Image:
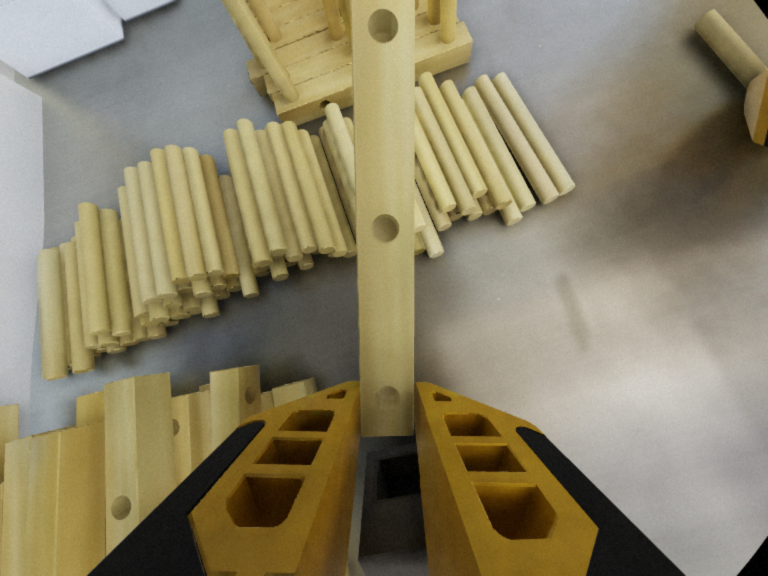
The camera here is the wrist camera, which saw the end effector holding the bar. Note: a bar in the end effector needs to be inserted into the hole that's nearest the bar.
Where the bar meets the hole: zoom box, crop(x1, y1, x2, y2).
crop(170, 236, 510, 576)
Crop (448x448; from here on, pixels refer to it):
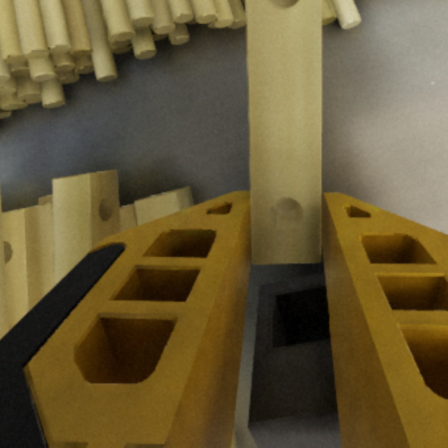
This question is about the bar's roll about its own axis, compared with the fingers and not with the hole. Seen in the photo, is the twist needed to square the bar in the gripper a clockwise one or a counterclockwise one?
It's a clockwise twist.
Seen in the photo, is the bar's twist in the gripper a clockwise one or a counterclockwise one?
It's a counterclockwise twist.
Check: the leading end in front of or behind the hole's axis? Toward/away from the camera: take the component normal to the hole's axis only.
behind
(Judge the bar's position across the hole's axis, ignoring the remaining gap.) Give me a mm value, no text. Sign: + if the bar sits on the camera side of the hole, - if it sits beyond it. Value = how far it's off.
-2.4
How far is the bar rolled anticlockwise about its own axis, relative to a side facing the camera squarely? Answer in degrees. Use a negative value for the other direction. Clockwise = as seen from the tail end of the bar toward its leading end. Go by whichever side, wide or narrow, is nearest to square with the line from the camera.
2
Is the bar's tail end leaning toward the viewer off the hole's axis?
no
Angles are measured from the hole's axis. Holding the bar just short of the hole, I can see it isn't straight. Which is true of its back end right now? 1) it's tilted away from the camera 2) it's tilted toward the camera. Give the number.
1
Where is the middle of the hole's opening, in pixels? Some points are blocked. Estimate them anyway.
(304, 314)
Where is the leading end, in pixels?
(285, 247)
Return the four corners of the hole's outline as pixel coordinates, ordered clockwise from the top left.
(273, 295), (334, 284), (341, 336), (271, 348)
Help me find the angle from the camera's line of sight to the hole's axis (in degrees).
39°
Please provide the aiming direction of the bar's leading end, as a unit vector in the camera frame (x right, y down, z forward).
[0.01, 0.99, 0.13]
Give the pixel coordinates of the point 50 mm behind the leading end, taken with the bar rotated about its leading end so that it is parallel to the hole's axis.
(225, 77)
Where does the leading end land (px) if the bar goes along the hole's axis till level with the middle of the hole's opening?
(306, 305)
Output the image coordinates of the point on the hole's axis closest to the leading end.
(283, 256)
